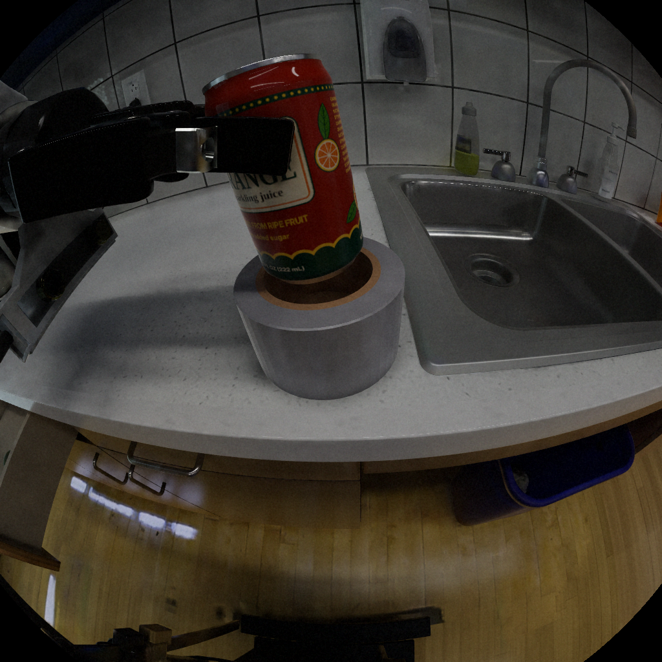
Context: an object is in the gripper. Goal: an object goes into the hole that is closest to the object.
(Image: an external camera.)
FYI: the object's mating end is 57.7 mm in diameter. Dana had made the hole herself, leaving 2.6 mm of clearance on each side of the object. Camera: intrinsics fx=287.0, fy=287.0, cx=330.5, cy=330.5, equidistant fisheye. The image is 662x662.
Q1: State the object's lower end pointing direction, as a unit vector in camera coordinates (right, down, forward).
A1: [0.21, 0.68, 0.70]
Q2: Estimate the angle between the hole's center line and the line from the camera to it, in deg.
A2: 58
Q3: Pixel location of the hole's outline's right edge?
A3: (371, 262)
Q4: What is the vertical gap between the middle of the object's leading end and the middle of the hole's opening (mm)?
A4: 5
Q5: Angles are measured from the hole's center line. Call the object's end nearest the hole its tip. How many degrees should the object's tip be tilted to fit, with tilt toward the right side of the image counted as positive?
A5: -7°
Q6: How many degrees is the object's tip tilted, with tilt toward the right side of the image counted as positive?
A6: 7°
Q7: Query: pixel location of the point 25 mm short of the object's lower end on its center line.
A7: (303, 220)
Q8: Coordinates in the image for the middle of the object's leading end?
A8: (315, 258)
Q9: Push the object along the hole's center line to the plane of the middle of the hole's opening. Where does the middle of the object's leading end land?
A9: (316, 266)
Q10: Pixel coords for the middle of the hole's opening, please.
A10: (317, 269)
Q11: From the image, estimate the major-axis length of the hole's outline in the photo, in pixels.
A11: 110
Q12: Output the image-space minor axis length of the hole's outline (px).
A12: 58
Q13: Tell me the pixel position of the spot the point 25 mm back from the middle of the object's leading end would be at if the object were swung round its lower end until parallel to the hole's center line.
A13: (309, 218)
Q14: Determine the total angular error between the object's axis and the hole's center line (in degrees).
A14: 7
